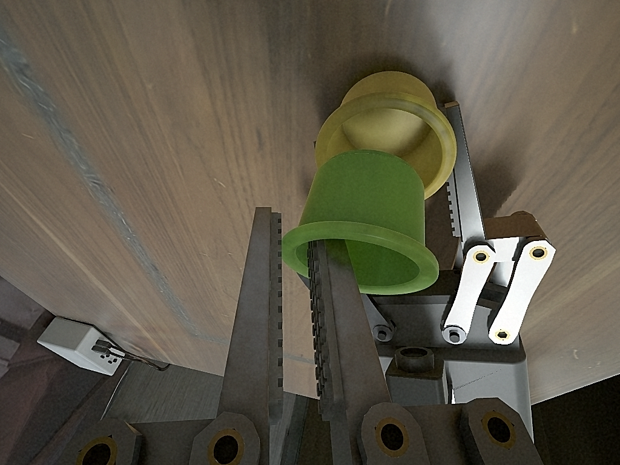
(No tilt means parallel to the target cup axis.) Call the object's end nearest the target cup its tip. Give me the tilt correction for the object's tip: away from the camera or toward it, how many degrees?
Away from the camera, 13°
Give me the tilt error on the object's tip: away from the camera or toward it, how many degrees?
Toward the camera, 13°
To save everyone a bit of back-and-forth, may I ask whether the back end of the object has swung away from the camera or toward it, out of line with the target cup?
Away
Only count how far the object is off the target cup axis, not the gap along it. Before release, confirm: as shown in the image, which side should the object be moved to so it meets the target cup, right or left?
Right
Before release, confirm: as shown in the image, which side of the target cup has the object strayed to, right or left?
Left
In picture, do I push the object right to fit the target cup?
Yes
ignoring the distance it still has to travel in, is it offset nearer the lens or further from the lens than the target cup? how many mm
nearer the lens, 1.5 mm
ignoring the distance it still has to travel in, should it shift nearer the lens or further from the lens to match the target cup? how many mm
further from the lens, 1.5 mm
